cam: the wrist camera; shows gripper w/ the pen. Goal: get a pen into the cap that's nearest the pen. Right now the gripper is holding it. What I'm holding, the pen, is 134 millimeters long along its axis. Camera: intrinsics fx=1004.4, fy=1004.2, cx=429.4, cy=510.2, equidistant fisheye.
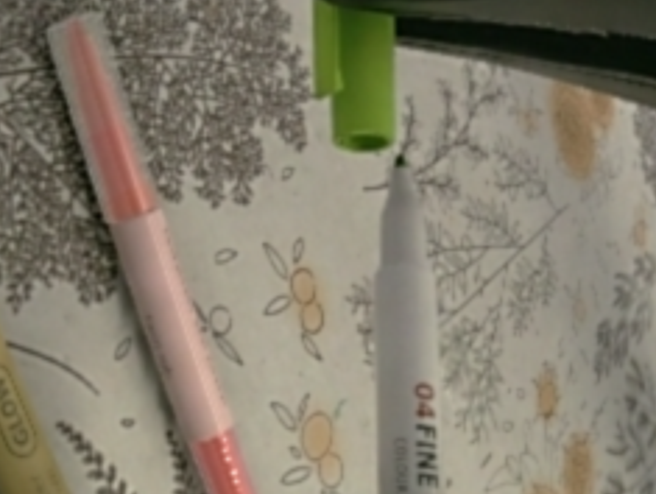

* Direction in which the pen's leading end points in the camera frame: [-0.04, -0.98, 0.19]
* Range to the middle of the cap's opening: 17.8 cm
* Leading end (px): (400, 153)
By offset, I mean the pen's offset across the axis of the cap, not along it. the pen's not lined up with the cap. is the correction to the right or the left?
to the left
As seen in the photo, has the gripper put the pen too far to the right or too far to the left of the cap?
It has put it too far to the right.
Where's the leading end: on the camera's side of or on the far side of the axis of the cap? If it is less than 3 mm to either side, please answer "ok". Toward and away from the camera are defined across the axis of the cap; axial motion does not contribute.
ok
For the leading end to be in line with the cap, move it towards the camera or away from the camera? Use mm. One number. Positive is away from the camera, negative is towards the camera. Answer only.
2
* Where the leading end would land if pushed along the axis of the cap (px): (399, 137)
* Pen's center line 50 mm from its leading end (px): (409, 433)
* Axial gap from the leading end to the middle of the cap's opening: 3 mm
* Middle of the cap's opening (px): (363, 142)
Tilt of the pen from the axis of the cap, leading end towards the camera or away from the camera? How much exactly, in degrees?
Away, 12°
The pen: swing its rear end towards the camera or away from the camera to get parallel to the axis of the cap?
Away
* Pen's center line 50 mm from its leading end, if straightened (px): (407, 443)
